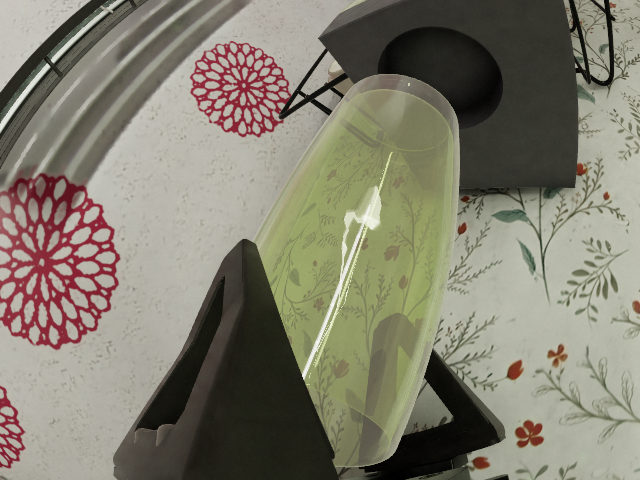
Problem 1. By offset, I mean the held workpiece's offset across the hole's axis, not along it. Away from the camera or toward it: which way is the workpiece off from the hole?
away

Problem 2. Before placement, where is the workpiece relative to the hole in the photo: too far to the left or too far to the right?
It's too far to the left.

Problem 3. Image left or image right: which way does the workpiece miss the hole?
Image left

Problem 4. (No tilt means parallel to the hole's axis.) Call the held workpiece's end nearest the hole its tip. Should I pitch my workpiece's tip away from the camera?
Yes.

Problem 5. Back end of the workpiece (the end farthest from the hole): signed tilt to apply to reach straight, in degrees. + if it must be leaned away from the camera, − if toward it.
-4°
